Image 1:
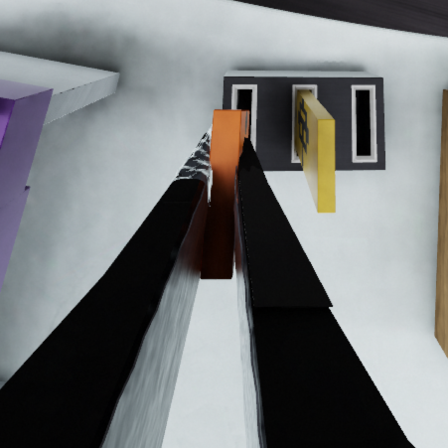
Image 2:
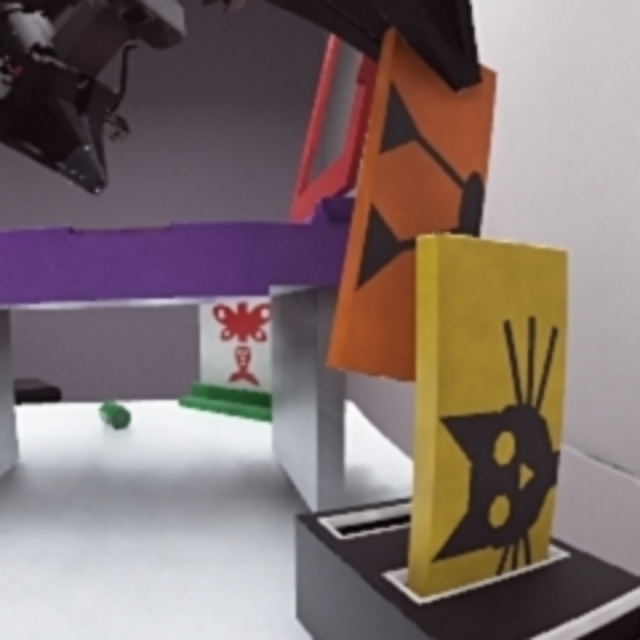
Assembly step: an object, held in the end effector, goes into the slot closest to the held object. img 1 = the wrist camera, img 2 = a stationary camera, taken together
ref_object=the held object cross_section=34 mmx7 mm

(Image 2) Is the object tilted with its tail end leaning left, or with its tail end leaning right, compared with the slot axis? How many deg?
right, 9 degrees
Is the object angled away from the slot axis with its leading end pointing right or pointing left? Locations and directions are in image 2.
left
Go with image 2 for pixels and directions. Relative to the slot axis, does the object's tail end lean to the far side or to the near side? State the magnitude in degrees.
far side, 7 degrees
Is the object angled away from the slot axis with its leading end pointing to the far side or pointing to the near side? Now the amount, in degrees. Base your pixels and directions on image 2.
near side, 7 degrees
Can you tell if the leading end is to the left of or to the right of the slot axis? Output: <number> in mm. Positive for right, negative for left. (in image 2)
-3
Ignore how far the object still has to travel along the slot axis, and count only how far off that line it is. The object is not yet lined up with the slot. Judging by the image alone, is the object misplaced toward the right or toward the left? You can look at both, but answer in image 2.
Toward the left
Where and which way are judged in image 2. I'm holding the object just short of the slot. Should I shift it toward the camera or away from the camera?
I should shift it away from the camera.
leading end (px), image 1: (240, 149)
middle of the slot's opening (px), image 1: (243, 123)
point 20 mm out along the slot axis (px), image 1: (242, 133)
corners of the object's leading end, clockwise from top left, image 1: (234, 109), (249, 110), (245, 192), (229, 192)
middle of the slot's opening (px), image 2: (400, 515)
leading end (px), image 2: (393, 379)
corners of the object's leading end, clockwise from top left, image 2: (325, 366), (440, 387), (456, 390), (337, 369)
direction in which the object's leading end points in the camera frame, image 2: [-0.18, 0.98, 0.05]
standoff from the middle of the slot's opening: 36 mm
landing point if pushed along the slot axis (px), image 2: (389, 517)
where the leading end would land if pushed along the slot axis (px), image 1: (242, 129)
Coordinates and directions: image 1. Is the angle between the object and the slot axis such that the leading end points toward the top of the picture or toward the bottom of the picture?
down
